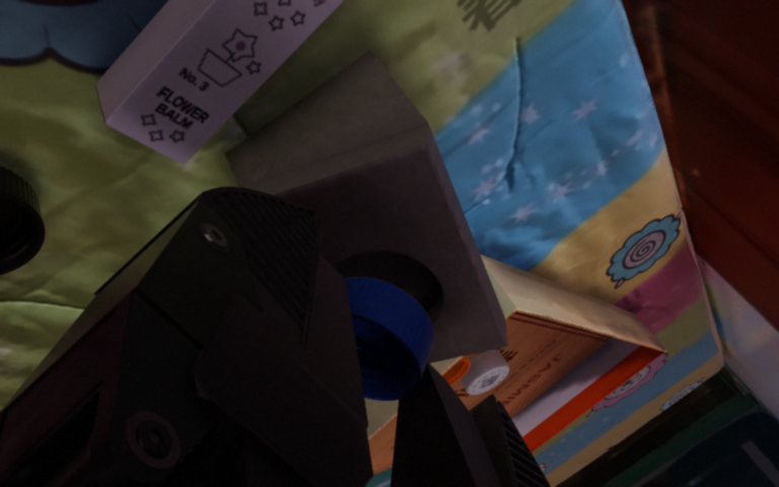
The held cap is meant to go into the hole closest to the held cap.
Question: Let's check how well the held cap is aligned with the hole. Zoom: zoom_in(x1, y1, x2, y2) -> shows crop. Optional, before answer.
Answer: zoom_in(300, 190, 500, 390)
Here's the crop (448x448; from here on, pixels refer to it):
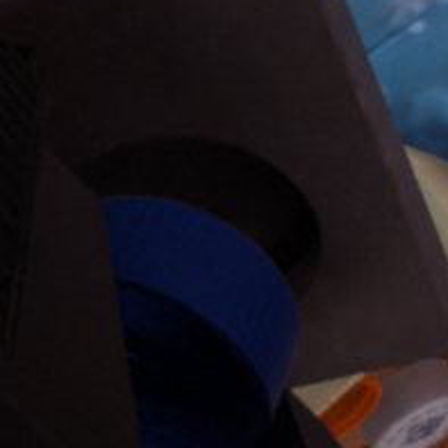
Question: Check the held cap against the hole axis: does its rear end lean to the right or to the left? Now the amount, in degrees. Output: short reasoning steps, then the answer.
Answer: Leading end at (177, 288)
10 mm back along its center line: (145, 351)
If it were straight, that would be at (168, 350)
The difference has a component of 22.3 px to the left
At about 8.94 px/mm, that's 22.3 / 8.94 = 2.5 mm
Its rear end leans asin(2.5 / 10) = 14° that way, so its leading end points to the right
Answer: 14° left
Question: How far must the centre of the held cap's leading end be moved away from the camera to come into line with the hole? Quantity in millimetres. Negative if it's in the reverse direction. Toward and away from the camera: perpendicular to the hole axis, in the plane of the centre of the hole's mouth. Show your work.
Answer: Leading end at (177, 288), hole at (185, 244)
Gap along the axis ≈ 10.3 mm
Pushed straight in, it lands at (185, 232)
Its miss has a component of 12.6 px nearer to the camera
Scale that way ≈ 6.08 px/mm
Offset = 12.6 / 6.08 = 2.1 mm
Answer: 2.1
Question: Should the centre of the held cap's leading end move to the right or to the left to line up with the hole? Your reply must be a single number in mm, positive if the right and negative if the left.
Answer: 0.3
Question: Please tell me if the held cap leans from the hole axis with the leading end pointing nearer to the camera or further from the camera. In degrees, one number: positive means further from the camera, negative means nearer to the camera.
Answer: -7
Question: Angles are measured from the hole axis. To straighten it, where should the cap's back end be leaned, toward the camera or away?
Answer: It should be leaned toward the camera.
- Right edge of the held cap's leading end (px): (302, 332)
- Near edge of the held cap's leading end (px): (186, 197)
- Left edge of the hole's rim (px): (51, 225)
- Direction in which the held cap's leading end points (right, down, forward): [0.34, -0.61, 0.71]
